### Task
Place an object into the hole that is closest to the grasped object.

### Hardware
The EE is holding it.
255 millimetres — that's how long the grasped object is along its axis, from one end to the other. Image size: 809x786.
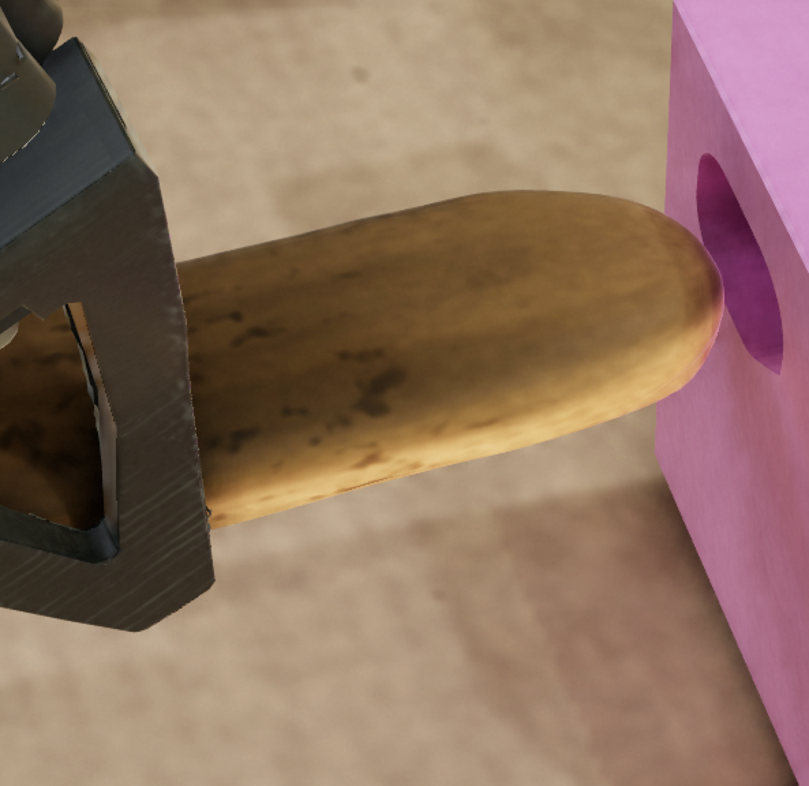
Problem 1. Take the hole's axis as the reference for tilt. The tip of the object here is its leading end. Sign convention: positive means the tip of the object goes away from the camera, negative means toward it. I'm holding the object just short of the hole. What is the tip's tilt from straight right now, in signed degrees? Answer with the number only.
5
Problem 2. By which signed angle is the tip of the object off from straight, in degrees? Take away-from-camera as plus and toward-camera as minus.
+5°
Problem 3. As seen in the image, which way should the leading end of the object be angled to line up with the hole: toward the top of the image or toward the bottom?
bottom
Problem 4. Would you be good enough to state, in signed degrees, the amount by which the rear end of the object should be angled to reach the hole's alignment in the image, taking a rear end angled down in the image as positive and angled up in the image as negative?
-3°
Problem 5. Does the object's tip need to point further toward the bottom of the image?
Yes
